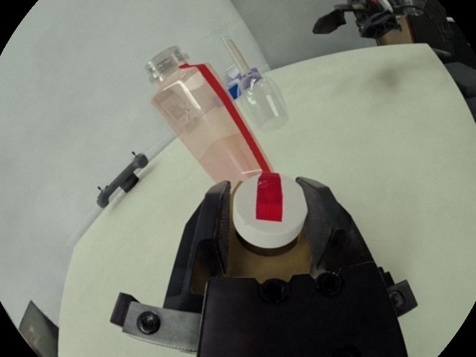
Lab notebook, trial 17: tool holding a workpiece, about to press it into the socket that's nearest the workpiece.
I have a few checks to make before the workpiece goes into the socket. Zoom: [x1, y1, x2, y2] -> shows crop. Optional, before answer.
[210, 160, 330, 280]
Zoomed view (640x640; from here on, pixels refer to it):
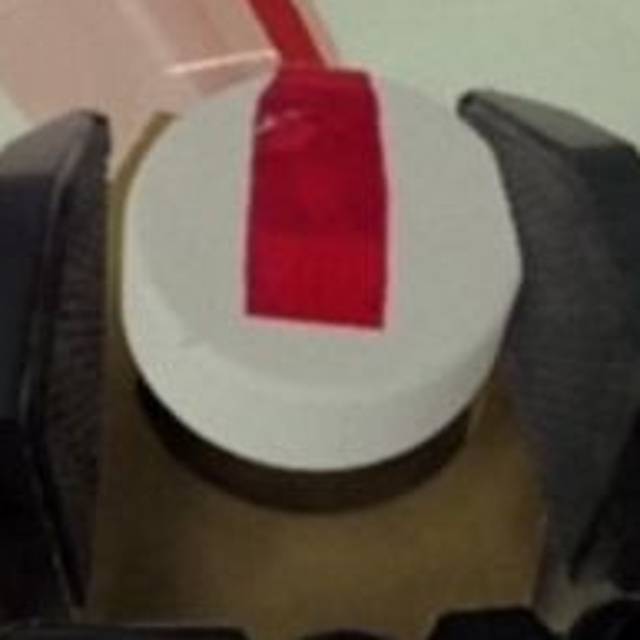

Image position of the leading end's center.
[315, 289]

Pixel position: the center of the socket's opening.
[313, 351]

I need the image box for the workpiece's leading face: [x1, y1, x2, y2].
[124, 141, 502, 470]

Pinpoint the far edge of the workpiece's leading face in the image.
[338, 142]

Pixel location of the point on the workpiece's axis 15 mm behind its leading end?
[329, 208]

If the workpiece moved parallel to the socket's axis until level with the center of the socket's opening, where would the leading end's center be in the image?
[305, 355]

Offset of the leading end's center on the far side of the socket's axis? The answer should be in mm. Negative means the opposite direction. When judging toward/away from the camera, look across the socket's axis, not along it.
-1

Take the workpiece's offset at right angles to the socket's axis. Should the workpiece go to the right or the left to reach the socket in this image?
The right

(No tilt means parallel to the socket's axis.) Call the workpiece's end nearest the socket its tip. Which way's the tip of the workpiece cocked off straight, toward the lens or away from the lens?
Away

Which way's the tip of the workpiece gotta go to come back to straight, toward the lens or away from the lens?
Toward
